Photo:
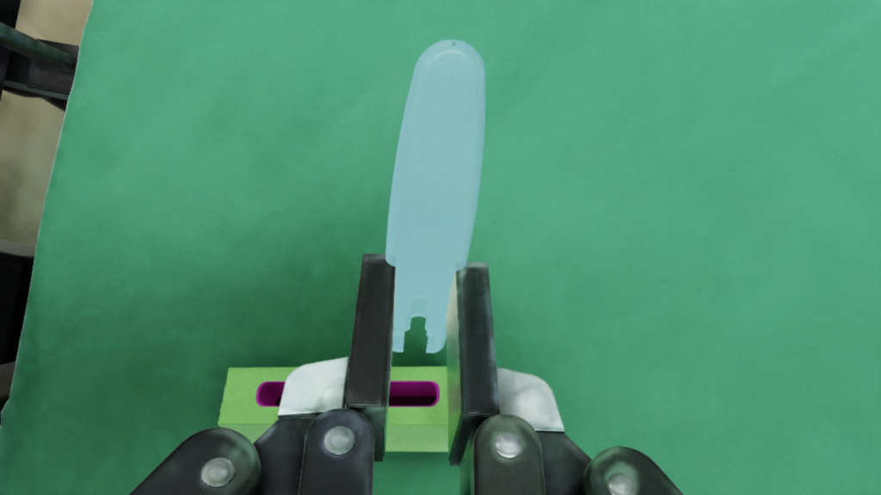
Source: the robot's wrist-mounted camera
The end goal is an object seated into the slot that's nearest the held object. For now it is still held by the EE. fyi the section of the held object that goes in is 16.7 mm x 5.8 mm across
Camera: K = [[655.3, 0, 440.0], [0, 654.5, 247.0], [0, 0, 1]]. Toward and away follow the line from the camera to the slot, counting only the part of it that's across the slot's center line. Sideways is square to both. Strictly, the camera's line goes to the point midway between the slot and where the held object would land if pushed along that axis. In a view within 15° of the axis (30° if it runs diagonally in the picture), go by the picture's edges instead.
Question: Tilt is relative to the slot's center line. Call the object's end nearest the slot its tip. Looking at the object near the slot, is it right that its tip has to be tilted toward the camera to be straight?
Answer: Yes

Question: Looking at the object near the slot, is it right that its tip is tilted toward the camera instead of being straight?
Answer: No

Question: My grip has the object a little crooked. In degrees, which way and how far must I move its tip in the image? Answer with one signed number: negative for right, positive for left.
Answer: -9°

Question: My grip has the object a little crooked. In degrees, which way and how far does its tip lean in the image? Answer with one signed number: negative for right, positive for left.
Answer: 9°

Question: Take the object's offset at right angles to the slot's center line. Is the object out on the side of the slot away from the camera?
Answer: Yes

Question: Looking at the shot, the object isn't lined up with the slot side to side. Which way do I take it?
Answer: Left

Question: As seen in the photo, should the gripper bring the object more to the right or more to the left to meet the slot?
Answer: It should bring it more to the left.

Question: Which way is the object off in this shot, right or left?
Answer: It's off to the right.
